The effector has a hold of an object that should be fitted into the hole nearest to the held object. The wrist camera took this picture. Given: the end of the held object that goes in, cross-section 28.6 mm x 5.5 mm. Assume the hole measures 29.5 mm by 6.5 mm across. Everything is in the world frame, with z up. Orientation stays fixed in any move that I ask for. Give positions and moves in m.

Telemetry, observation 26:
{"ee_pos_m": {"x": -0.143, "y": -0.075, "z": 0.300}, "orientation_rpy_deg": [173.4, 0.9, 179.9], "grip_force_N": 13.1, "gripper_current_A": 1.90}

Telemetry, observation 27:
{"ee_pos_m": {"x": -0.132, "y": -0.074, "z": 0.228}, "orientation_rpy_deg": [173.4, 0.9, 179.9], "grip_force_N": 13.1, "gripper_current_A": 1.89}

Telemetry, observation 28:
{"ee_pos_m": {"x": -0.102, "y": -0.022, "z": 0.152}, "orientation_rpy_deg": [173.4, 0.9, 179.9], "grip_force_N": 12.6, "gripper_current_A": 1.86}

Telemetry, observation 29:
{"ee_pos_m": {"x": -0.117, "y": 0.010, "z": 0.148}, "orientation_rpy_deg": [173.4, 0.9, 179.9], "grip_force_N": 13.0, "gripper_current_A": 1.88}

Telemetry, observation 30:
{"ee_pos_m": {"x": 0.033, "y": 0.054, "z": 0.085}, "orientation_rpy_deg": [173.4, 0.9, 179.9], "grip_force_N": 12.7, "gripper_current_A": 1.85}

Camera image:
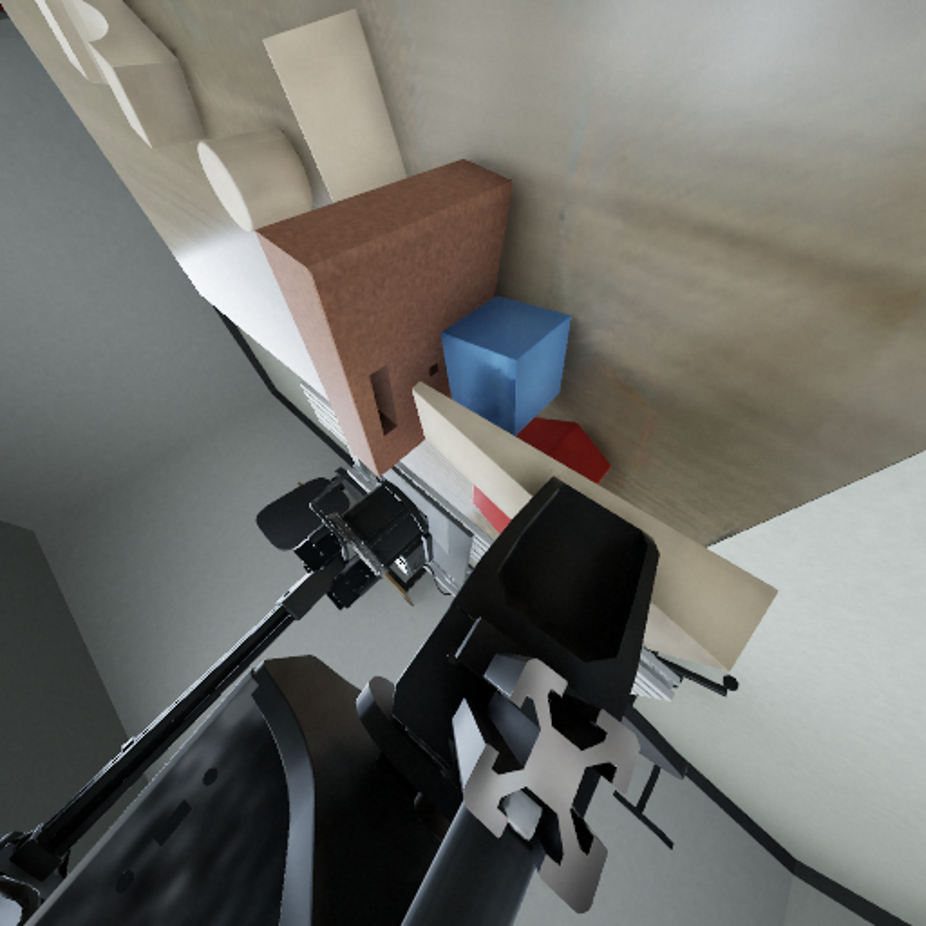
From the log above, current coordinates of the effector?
{"x": 0.033, "y": 0.054, "z": 0.085}
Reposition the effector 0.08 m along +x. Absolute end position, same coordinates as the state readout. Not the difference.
{"x": 0.113, "y": 0.054, "z": 0.085}
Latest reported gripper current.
1.85 A
